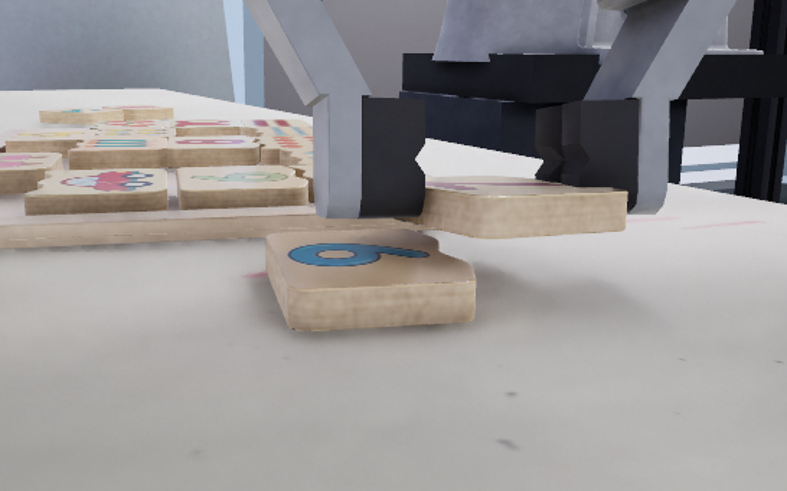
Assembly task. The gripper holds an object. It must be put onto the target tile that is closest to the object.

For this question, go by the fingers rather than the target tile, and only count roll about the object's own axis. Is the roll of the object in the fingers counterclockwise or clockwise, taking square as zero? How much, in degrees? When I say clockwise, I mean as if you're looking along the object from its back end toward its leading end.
counterclockwise, 16°

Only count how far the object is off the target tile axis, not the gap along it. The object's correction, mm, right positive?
-19.8 mm

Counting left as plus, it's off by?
-19.8 mm

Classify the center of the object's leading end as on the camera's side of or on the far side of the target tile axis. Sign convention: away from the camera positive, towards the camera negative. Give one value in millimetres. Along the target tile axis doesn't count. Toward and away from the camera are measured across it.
7.7

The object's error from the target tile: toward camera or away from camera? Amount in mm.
Away from camera, 7.7 mm.

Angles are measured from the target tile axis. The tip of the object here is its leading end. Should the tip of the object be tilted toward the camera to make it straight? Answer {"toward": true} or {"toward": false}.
{"toward": false}

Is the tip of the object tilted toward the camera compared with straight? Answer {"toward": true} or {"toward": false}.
{"toward": true}

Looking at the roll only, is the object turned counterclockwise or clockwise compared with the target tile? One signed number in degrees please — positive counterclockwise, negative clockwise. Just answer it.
14

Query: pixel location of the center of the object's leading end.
(492, 220)

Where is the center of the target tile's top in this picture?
(364, 253)

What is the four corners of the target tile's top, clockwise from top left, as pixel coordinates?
(262, 232), (420, 226), (494, 280), (288, 290)

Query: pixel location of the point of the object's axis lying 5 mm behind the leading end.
(493, 189)

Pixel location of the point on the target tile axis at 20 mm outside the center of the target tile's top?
(366, 123)

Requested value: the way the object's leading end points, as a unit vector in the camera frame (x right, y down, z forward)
[-0.01, 0.99, 0.13]

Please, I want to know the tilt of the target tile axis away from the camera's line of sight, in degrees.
76°

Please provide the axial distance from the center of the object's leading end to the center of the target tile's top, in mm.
4.2 mm

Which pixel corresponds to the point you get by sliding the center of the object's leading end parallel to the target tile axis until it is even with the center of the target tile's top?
(491, 246)
